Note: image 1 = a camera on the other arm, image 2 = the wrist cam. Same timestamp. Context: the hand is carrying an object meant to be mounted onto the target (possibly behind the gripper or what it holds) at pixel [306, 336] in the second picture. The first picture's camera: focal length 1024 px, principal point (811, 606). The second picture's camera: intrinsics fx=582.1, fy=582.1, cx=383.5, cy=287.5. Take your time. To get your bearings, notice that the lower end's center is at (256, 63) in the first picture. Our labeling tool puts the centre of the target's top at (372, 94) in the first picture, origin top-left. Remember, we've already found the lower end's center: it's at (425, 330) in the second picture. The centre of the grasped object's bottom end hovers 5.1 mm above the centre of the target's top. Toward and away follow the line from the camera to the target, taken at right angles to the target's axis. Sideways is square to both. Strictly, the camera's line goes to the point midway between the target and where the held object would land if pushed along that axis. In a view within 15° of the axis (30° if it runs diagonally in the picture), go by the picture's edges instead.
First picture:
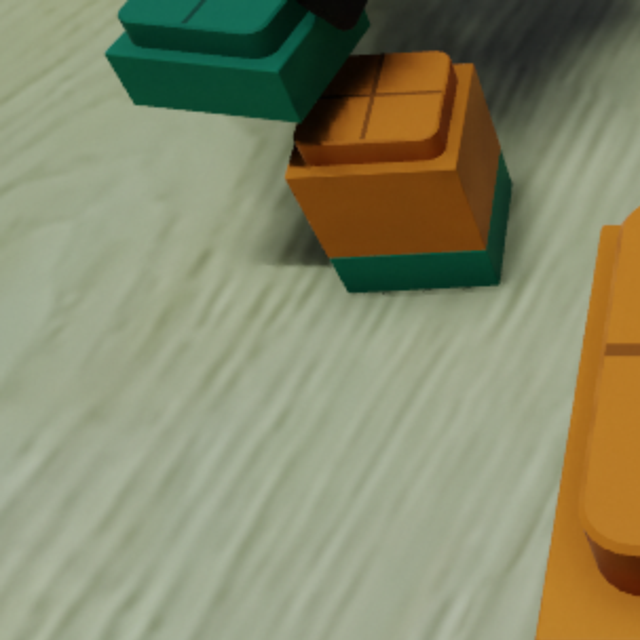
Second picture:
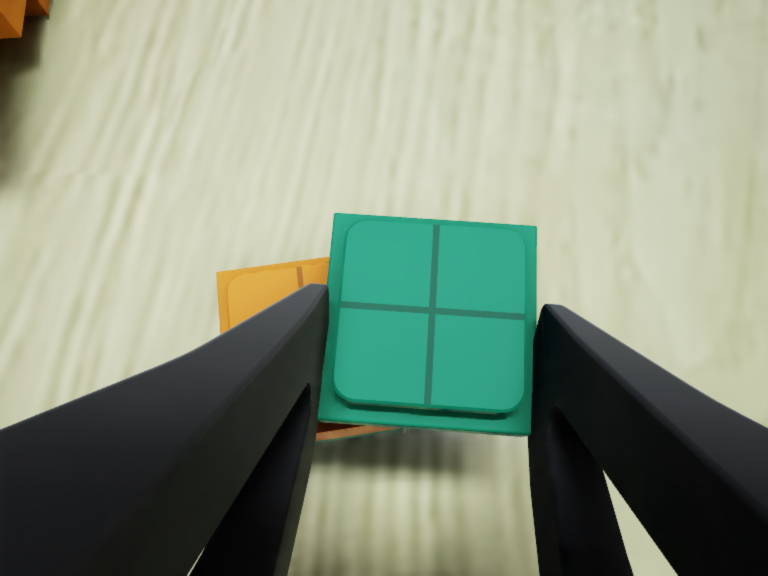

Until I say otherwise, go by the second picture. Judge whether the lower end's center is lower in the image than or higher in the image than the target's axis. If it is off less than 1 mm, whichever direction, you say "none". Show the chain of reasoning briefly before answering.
Lower end at (425, 330), target at (306, 336)
Gap along the axis ≈ 5.1 mm
Pushed straight on, it lands at (423, 337)
Its miss has a component of 0.6 px down in the image
Scale that way ≈ 5.69 px/mm
Offset = 0.6 / 5.69 = 0.1 mm
So: none
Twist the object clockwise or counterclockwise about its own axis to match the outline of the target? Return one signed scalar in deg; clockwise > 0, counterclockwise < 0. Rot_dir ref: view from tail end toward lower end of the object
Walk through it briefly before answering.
Across its lower end, its midline runs from (329, 323) to (522, 337)
Matched to the target, that would run from (330, 344) to (520, 316)
So it's rolled about 13° clockwise
So: -13
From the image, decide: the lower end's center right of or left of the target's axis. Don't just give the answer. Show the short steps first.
Lower end at (425, 330), target at (306, 336)
Gap along the axis ≈ 5.1 mm
Pushed straight on, it lands at (423, 337)
Its miss has a component of 116.7 px right
Scale that way ≈ 5.82 px/mm
Offset = 116.7 / 5.82 = 20.1 mm
So: Right
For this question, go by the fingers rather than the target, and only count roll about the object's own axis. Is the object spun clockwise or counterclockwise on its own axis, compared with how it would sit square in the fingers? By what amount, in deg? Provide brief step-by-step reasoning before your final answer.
Across its lower end, its midline runs from (329, 323) to (522, 337)
Square in the fingers, that would run from (330, 321) to (522, 339)
So it's rolled about 1° counterclockwise
So: Counterclockwise, 1°
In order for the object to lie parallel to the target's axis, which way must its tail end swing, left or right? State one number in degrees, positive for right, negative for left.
+1
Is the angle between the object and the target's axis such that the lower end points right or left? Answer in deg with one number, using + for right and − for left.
+1
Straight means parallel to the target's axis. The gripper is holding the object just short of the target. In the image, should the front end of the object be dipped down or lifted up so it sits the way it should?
down
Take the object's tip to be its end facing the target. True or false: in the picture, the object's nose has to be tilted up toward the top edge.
False
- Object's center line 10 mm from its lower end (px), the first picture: (230, 8)
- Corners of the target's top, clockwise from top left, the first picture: (313, 54), (452, 48), (435, 137), (287, 144)
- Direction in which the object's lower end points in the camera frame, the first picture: [0.00, 0.52, 0.85]
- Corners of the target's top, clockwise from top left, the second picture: (223, 274), (373, 253), (396, 403), (233, 427)
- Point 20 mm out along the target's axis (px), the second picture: (290, 303)
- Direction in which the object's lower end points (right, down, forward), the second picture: [0.00, 0.26, 0.96]
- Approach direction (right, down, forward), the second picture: [-0.01, 0.31, 0.95]
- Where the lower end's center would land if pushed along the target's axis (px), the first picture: (270, 89)
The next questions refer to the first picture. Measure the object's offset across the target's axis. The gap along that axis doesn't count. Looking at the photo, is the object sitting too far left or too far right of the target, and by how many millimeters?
Too far left, 16.7 mm
